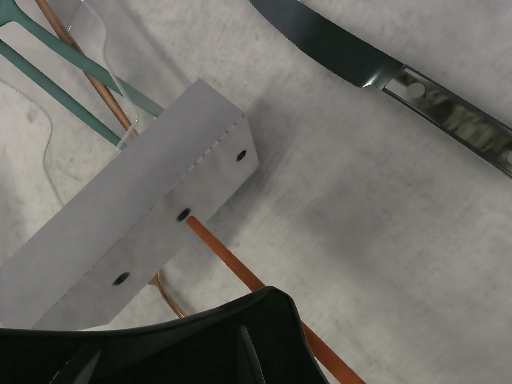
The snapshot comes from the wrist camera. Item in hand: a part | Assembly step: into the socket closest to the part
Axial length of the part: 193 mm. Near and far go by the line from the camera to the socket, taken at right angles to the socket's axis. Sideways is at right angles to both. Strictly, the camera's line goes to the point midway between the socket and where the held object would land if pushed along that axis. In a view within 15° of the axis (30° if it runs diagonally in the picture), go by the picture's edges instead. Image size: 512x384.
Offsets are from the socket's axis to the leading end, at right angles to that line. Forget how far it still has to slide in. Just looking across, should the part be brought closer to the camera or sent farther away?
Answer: farther away
